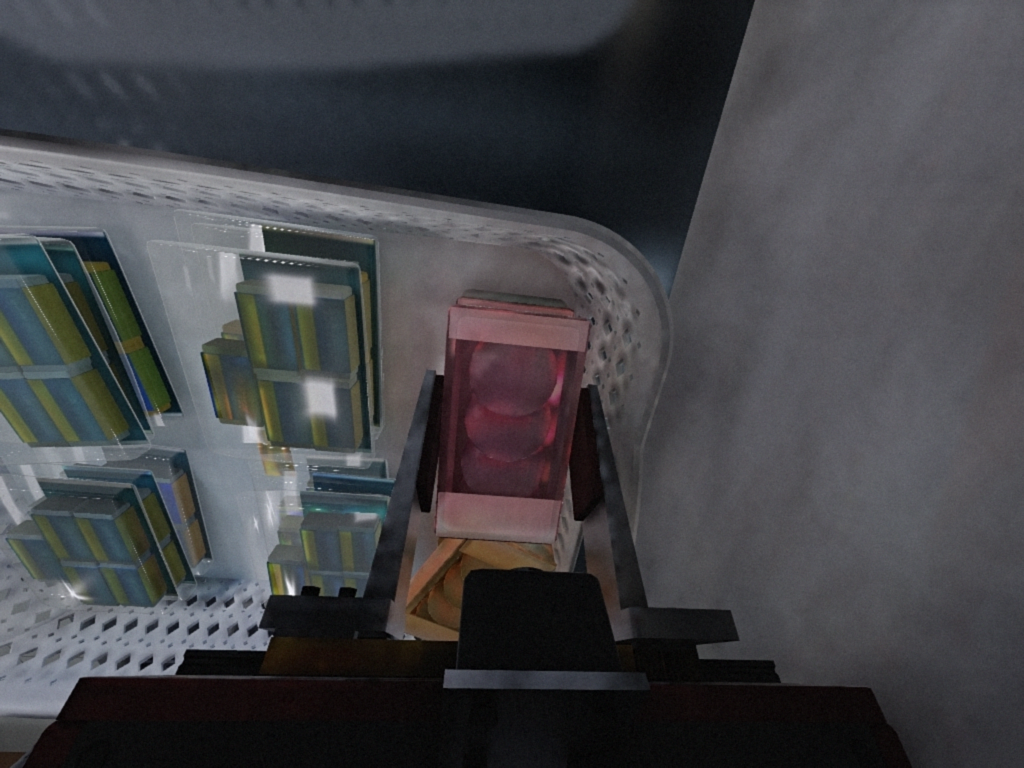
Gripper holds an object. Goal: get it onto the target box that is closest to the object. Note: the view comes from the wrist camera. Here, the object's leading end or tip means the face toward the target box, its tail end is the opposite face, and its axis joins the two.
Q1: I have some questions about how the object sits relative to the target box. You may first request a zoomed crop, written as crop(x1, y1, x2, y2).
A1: crop(240, 240, 630, 630)
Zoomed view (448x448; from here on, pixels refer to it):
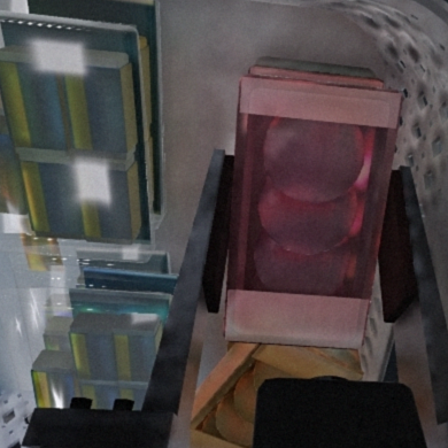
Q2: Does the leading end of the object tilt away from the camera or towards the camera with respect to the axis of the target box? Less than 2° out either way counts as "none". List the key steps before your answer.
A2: Leading end at (305, 202)
20 mm back along its center line: (306, 223)
If it were straight, that would be at (305, 233)
The difference has a component of 9.8 px towards the camera
At about 2.55 px/mm, that's 9.8 / 2.55 = 3.8 mm
Its tail end leans asin(3.8 / 20) = 11° that way, so its leading end points away from the camera
Answer: away
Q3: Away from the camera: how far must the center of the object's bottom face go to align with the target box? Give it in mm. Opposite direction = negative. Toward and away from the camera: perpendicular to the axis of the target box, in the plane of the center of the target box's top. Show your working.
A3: Leading end at (305, 202), target box at (304, 185)
Gap along the axis ≈ 14.1 mm
Pushed straight on, it lands at (305, 184)
Its miss has a component of 0.5 px towards the camera
Scale that way ≈ 2.19 px/mm
Offset = 0.5 / 2.19 = 0.2 mm
Answer: 0.2
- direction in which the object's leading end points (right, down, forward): [-0.04, -0.25, 0.97]
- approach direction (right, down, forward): [-0.02, -0.43, 0.90]
